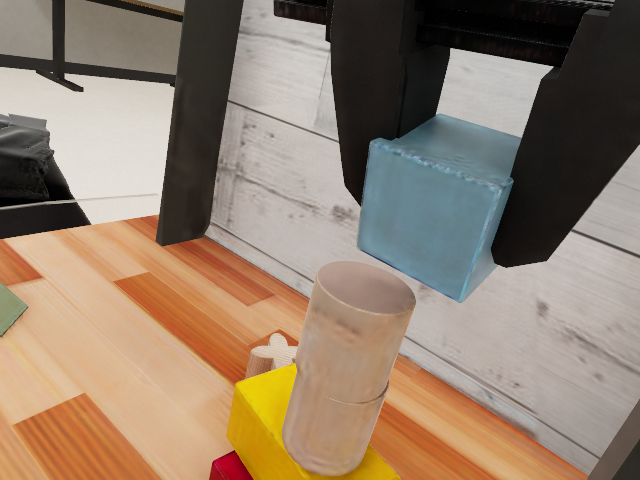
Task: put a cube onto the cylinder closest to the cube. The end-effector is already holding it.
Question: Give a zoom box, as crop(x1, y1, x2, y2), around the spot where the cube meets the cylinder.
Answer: crop(260, 50, 640, 430)
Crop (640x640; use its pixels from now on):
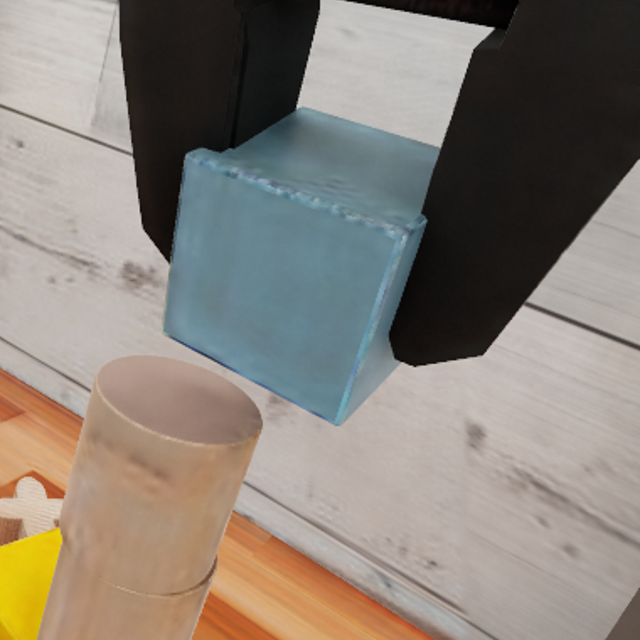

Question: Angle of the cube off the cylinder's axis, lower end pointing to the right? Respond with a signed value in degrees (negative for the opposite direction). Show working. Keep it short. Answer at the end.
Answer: Lower end at (295, 336)
20 mm back along its center line: (327, 215)
If it were straight, that would be at (342, 209)
The difference has a component of 13.3 px to the left
At about 7.51 px/mm, that's 13.3 / 7.51 = 1.8 mm
Its tail end leans asin(1.8 / 20) = 5° that way, so its lower end points to the right
So: 5

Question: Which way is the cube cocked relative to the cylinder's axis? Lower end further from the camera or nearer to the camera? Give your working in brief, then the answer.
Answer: If it were straight, the cube would be seen about 70° from end-on
It's seen about 57° from end-on
Its tail end leans 70 - 57 = 13° nearer to the camera, so its lower end points further from the camera
So: further

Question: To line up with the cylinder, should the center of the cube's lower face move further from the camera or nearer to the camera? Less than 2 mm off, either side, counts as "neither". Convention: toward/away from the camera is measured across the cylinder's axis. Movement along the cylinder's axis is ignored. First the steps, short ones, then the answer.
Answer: Lower end at (295, 336), cylinder at (179, 395)
Gap along the axis ≈ 18.0 mm
Pushed straight on, it lands at (259, 436)
Its miss has a component of 12.7 px nearer to the camera
Scale that way ≈ 2.79 px/mm
Offset = 12.7 / 2.79 = 4.6 mm
So: further

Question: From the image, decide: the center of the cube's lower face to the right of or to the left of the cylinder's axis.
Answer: right

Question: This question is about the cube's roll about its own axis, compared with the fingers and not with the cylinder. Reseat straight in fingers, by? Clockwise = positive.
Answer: -7°
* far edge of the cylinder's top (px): (194, 362)
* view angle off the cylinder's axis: 63°
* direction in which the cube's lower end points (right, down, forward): [-0.07, 0.82, 0.56]
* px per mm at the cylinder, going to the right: 6.0
